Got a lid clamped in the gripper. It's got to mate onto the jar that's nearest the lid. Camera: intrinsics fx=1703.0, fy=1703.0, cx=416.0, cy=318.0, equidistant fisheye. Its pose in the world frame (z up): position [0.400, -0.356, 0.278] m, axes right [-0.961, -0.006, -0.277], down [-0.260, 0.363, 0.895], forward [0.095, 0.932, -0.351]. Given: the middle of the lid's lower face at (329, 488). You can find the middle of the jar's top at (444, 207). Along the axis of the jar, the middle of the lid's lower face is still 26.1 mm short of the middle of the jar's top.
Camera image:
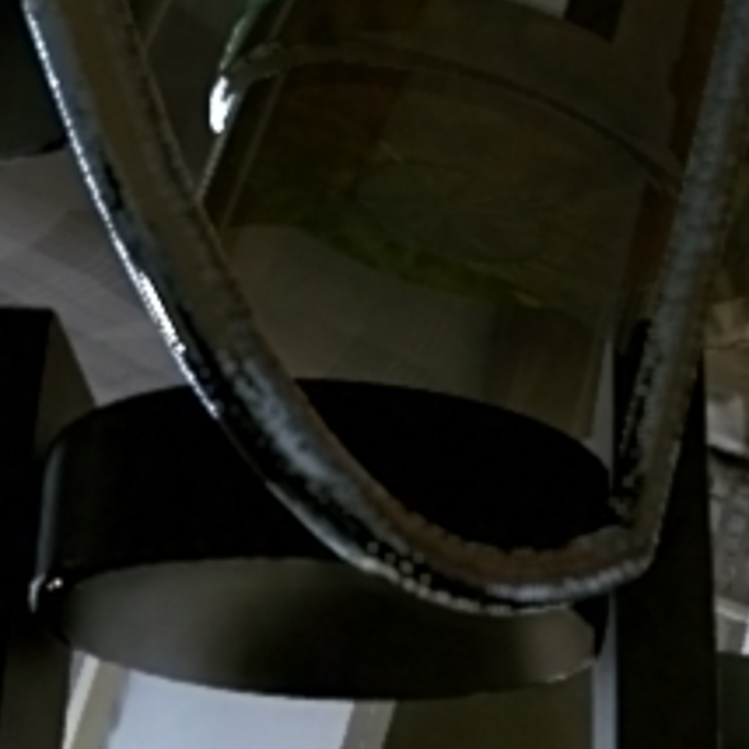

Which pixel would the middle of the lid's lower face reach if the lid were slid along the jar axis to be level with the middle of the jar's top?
(420, 200)

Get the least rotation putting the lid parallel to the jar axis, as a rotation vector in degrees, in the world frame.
[-4, 14, 0]

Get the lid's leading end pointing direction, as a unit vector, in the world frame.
[0.24, 0.07, -0.97]

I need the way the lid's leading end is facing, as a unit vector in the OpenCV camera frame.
[0.03, -0.90, 0.43]

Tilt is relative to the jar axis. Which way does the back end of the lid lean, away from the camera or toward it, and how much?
Toward the camera, 6 degrees.

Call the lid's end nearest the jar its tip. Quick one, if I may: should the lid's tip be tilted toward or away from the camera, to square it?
Toward

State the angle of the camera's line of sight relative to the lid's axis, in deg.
71

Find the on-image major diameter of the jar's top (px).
441

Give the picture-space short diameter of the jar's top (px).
183

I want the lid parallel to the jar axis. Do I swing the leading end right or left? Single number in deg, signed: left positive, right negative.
-13

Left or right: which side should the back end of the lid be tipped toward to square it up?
Left
